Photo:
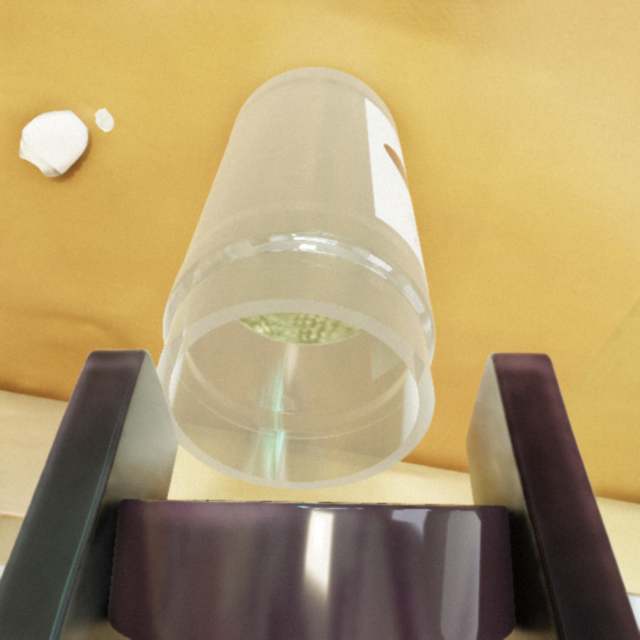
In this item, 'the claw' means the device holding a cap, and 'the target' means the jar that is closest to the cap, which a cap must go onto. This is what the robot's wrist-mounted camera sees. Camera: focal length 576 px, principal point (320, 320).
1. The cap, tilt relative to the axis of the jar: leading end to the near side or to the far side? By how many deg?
near side, 32.8°

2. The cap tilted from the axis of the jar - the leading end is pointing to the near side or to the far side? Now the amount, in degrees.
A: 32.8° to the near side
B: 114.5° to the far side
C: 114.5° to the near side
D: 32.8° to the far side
A

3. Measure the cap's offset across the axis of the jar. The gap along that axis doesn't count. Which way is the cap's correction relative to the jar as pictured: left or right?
Left

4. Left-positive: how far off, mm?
-3 mm

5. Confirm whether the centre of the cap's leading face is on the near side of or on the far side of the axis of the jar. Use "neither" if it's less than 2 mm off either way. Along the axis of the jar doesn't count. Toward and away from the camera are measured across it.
neither

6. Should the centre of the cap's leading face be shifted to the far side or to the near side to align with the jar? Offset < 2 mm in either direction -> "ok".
ok

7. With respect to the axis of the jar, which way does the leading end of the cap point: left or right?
left
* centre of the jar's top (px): (293, 408)
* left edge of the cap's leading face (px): (127, 499)
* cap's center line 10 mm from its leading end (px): (312, 594)
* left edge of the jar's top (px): (153, 400)
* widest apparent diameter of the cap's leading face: 388 px
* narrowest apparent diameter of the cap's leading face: 1 px
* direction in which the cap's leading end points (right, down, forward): [0.02, -0.95, 0.30]
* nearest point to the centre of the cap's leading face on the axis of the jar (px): (286, 499)
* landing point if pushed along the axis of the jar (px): (317, 411)
